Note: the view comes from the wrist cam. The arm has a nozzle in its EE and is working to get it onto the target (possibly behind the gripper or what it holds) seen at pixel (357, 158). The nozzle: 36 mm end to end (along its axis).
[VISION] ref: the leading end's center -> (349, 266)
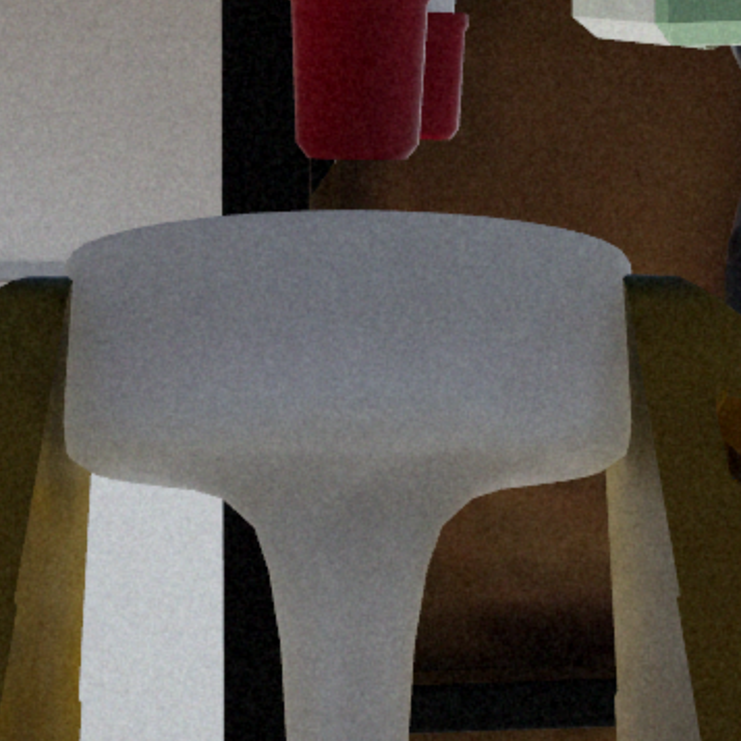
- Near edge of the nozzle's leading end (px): (348, 209)
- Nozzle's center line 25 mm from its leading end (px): (347, 722)
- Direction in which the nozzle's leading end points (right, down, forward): [-0.01, -0.96, 0.28]
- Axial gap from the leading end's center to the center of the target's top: 6.2 mm
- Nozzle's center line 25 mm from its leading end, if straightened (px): (342, 706)
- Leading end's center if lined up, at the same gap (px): (355, 264)
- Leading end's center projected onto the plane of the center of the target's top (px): (350, 159)

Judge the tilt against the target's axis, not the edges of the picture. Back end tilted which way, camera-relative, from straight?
Toward the camera.

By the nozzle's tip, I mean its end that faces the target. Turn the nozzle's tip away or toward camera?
toward

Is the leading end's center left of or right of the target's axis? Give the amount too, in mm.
Left, 0.4 mm

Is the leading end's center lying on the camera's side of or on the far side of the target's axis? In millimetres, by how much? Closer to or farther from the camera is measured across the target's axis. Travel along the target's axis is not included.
Hard to tell from this view: somewhere between 16.0 mm to the camera's side and 2.0 mm to the far side. A closer look or another angle would help.

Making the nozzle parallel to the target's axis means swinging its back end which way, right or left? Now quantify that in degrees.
Left, 0.7 degrees
